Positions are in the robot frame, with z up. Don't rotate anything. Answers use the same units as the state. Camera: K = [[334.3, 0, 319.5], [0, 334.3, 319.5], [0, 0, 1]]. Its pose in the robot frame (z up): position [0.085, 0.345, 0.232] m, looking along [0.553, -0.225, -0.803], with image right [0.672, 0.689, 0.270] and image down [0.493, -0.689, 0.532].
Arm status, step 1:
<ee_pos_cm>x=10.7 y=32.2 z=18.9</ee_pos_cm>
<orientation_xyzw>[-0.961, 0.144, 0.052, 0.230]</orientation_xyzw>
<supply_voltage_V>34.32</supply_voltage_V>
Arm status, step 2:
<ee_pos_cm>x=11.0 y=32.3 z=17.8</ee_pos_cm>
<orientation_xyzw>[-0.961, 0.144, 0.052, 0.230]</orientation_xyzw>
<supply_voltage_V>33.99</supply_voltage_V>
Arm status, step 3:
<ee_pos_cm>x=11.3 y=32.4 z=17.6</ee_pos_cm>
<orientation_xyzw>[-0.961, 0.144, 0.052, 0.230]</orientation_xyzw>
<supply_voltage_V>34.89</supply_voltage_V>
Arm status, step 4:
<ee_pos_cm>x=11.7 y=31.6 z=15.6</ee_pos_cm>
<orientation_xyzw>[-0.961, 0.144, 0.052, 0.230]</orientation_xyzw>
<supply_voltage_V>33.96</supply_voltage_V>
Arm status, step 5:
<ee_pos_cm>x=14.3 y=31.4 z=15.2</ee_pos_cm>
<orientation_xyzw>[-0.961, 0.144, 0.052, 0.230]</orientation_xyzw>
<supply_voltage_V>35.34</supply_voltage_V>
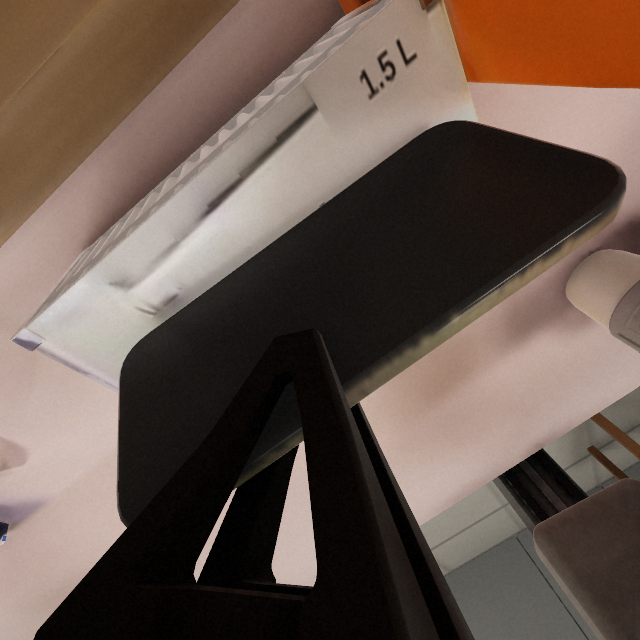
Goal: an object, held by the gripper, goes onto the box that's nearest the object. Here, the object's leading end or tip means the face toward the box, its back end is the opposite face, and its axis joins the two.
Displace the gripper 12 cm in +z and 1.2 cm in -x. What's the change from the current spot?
x=-1.2 y=0.0 z=12.0
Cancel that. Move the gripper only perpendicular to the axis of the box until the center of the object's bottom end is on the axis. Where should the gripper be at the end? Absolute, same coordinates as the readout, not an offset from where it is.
x=15.1 y=30.5 z=15.2
